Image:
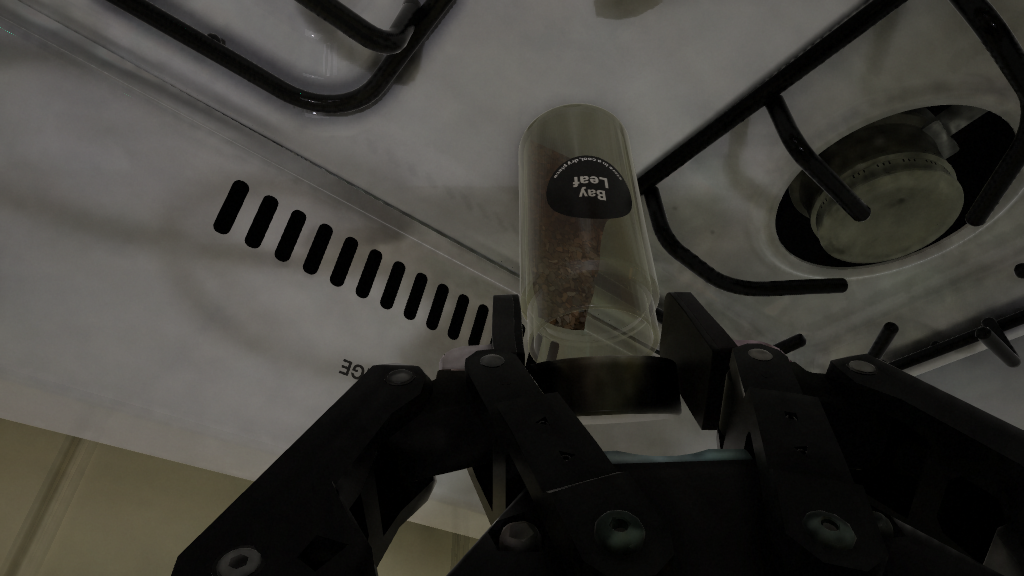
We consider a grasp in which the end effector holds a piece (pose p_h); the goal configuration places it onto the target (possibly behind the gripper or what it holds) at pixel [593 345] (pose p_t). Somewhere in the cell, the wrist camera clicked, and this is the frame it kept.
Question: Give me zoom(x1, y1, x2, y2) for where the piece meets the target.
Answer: zoom(450, 300, 710, 560)
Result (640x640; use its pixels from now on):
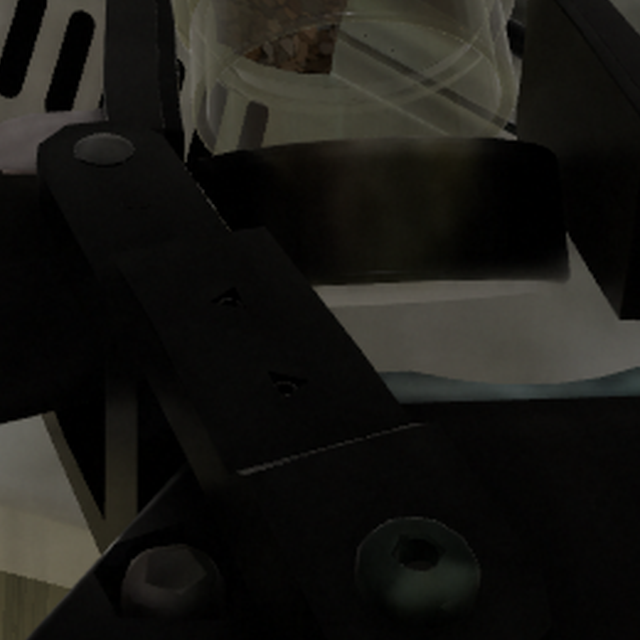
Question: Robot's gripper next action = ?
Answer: Tilt the piece's rear end 23 degrees toward the viewer, pivoting on its leading end. Shift the piece 4 mm away from the viewer. Then guide it straight on.
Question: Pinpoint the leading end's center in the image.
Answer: [355, 167]
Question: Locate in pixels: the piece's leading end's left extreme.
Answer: [161, 178]
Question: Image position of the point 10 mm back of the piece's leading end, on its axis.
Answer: [362, 258]
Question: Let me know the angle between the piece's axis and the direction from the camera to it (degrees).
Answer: 82
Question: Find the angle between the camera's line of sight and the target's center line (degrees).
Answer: 57
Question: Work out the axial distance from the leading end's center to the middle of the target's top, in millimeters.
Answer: 10
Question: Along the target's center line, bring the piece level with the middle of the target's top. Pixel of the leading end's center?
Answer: [347, 91]
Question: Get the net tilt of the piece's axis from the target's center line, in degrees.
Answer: 23
